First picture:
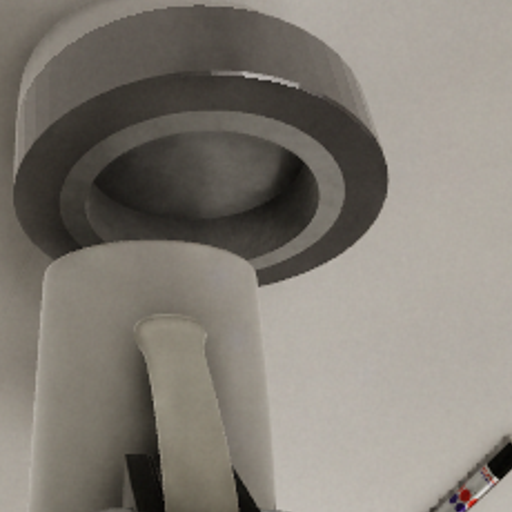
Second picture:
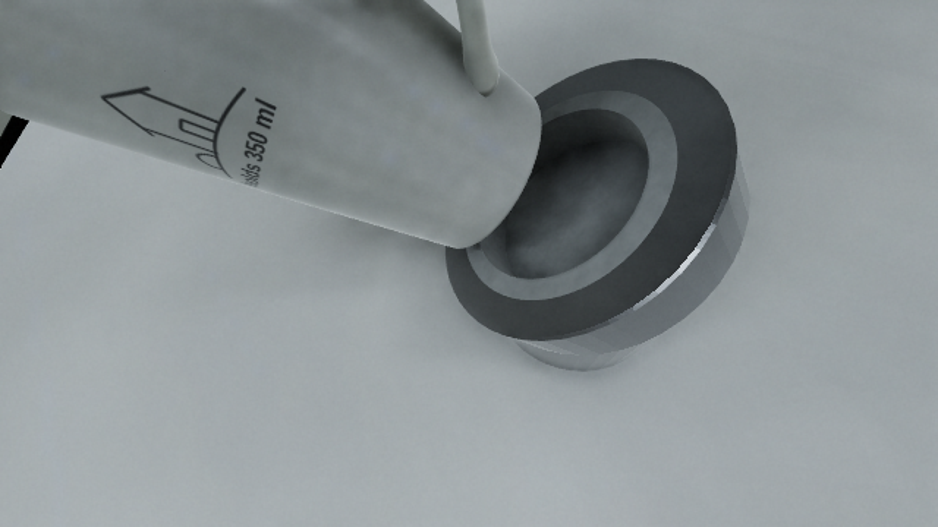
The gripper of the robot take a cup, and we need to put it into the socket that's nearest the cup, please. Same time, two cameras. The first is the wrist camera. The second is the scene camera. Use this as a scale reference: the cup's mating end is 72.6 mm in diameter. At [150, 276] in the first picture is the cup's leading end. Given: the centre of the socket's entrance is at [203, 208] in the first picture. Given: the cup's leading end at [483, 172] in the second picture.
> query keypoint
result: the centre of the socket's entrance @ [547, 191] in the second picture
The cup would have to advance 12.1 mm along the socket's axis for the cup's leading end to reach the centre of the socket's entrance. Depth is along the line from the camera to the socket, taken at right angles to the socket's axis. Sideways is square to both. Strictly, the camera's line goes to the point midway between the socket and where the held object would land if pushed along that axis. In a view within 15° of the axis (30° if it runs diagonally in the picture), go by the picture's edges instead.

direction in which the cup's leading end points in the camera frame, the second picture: [0.81, 0.29, 0.51]
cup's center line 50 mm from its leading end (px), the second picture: [372, 113]
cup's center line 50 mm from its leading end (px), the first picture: [152, 426]
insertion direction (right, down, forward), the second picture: [0.67, 0.35, 0.65]

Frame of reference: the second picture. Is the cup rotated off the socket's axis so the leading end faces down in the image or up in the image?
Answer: up

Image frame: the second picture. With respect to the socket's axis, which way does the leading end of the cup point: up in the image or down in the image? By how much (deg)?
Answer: up, 10.0°
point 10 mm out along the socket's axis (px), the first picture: [206, 234]
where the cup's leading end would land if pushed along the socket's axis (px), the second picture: [500, 186]

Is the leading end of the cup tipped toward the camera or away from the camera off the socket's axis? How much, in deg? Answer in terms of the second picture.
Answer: toward, 6.8°
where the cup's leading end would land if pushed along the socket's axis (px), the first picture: [148, 245]

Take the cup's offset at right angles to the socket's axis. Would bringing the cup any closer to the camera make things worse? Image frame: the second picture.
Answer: No

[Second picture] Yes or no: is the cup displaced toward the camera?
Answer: No

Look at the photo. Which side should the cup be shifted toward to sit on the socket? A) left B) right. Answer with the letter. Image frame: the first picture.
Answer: B

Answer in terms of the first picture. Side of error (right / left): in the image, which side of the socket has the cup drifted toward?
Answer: Left
